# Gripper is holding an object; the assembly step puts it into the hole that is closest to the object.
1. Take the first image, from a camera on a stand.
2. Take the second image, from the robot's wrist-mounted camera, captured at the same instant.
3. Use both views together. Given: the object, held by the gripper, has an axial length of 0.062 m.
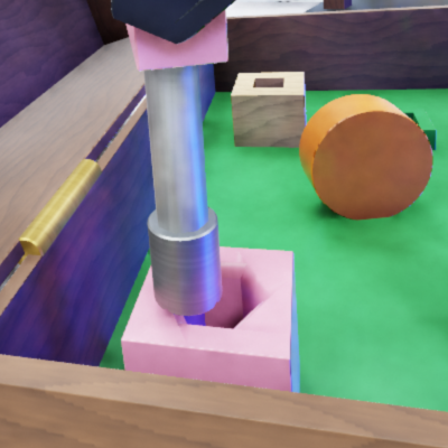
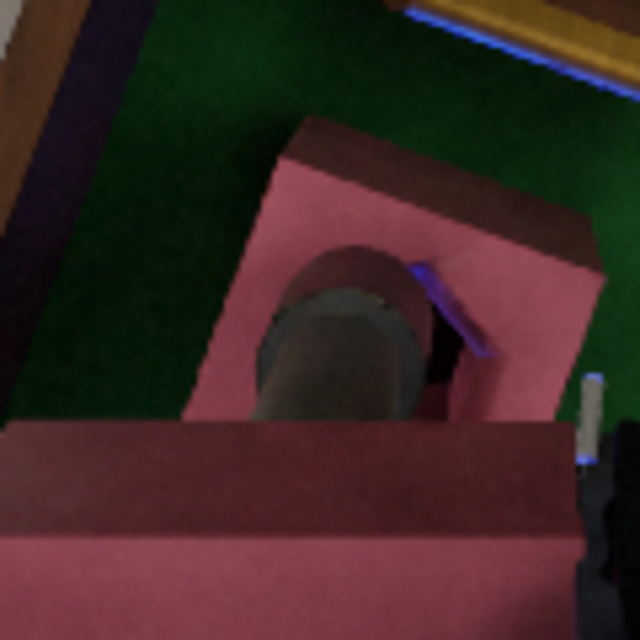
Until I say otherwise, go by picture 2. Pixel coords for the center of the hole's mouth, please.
[382, 381]
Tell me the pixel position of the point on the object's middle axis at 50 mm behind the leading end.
[279, 567]
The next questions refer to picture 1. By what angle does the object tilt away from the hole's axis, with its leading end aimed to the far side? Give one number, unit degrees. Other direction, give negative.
+0.5
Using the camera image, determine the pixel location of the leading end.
[188, 292]
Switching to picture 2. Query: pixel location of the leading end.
[355, 322]
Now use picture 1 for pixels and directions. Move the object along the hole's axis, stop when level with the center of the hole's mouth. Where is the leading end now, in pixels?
[189, 302]
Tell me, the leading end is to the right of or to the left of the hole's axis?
left
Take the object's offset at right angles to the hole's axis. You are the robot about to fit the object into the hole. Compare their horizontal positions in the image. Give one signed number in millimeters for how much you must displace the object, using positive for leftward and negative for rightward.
-4.5 mm
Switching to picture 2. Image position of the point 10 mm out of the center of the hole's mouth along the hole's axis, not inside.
[375, 417]
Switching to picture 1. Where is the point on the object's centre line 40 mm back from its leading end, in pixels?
[170, 64]
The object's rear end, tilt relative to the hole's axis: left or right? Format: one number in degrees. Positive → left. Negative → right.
-1.4
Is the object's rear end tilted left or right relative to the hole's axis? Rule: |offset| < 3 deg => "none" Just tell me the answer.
none
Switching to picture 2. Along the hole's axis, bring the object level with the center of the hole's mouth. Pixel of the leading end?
[357, 316]
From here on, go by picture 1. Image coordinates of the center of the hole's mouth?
[214, 291]
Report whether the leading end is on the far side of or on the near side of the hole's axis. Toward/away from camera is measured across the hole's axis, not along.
near side
